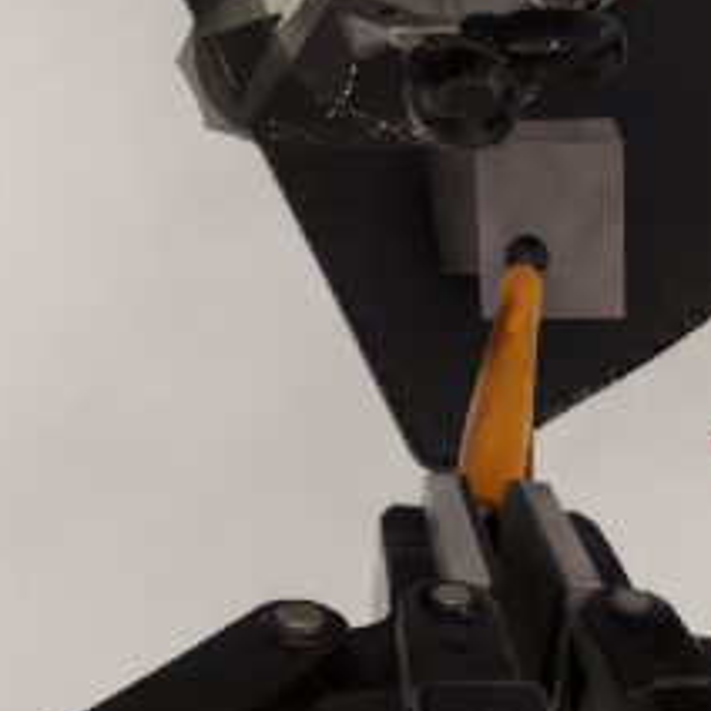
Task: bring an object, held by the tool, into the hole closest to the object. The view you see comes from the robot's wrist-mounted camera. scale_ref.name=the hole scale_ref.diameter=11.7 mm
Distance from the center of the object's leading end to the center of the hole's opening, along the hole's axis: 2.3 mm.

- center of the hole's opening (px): [527, 257]
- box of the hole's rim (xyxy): [504, 235, 549, 279]
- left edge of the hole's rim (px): [504, 255]
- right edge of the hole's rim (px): [549, 259]
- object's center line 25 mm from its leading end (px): [520, 294]
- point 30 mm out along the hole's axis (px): [523, 288]
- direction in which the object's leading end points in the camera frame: [0.26, -0.44, 0.86]
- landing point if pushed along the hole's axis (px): [526, 255]
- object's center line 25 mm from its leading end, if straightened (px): [523, 283]
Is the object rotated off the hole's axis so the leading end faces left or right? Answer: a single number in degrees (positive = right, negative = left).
+1
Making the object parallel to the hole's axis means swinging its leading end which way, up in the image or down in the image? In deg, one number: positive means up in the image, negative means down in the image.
-7
